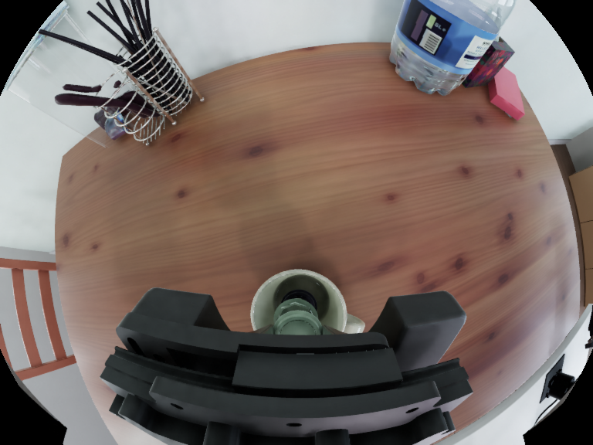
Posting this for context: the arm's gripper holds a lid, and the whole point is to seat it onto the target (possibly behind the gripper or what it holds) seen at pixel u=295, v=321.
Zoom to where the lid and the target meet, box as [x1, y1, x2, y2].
[250, 280, 350, 380]
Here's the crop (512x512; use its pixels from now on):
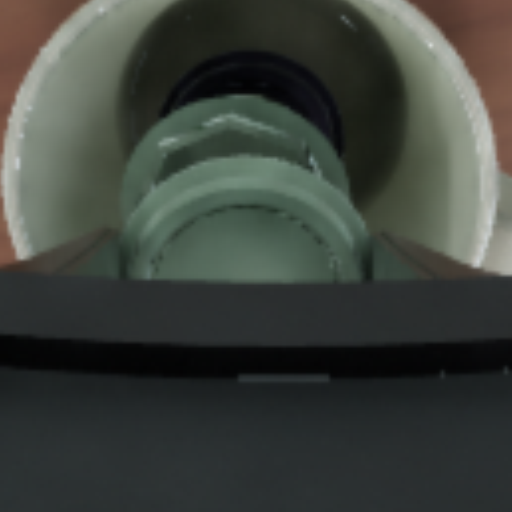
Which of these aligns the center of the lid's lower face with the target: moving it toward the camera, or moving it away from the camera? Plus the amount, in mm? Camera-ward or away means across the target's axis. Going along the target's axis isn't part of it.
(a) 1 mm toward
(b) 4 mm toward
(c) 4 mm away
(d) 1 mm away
b
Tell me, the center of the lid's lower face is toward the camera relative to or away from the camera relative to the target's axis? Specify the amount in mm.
Away, 4 mm
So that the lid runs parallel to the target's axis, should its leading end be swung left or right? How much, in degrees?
Right, 3°
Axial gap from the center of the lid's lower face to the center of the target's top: 15 mm
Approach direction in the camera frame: [0.06, 0.16, 0.99]
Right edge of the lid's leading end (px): [372, 292]
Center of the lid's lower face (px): [245, 275]
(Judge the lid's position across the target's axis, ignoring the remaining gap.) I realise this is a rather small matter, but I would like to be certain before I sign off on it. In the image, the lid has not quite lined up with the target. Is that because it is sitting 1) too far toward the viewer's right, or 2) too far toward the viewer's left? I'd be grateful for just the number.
1
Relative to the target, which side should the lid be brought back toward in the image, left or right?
Left
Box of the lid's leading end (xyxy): [115, 155, 374, 386]
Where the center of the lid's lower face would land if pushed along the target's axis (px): [250, 243]
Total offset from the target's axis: 6 mm
